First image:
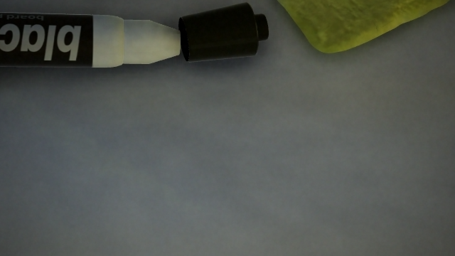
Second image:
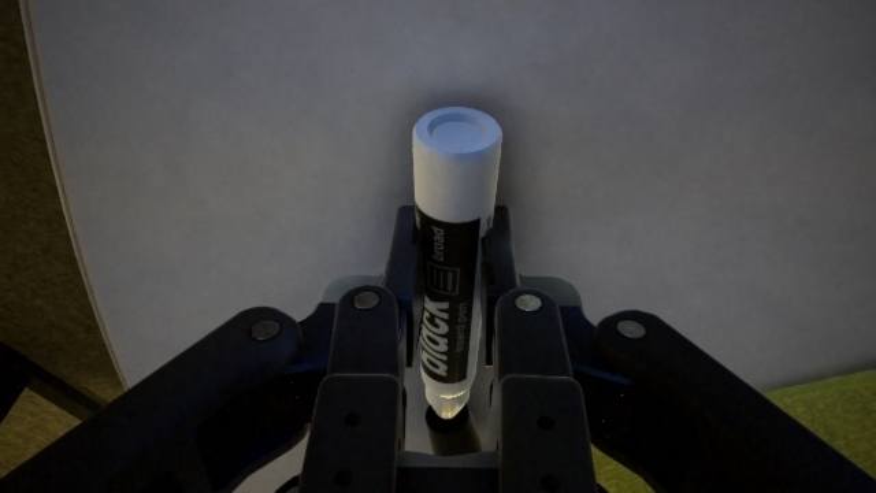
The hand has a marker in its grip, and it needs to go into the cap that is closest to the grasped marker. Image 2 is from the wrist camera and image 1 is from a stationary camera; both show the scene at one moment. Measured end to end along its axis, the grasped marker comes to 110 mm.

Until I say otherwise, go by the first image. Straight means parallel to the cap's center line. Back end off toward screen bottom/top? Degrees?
Toward screen top, 10°

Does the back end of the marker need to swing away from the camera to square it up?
No

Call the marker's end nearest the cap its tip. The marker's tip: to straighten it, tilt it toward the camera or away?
Away, by 5°.

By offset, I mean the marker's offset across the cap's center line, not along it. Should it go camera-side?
Yes.

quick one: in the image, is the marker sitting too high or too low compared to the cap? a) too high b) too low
b
